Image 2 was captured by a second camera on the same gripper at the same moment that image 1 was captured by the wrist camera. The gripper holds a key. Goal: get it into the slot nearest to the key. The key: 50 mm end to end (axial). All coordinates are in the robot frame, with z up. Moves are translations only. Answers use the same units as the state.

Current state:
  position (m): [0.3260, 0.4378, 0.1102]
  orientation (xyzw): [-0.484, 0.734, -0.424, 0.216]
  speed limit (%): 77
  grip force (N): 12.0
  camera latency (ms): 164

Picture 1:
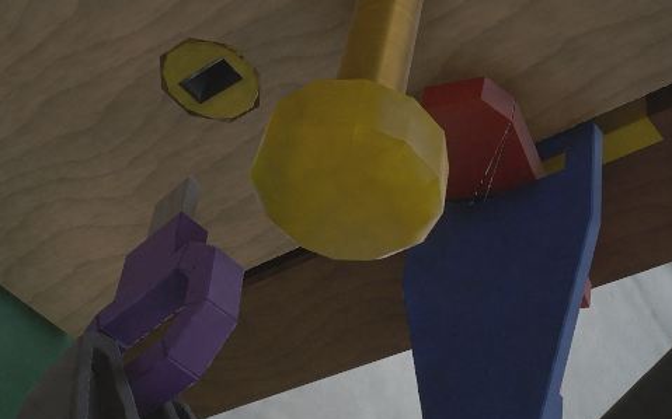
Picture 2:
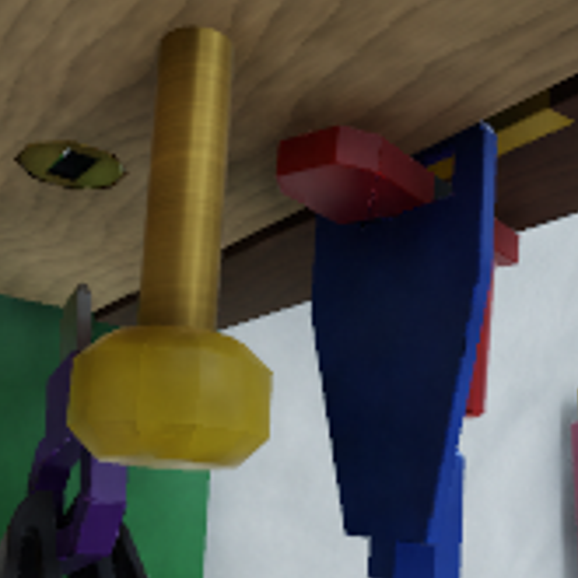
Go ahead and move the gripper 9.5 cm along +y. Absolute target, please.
[0.3260, 0.5328, 0.1102]
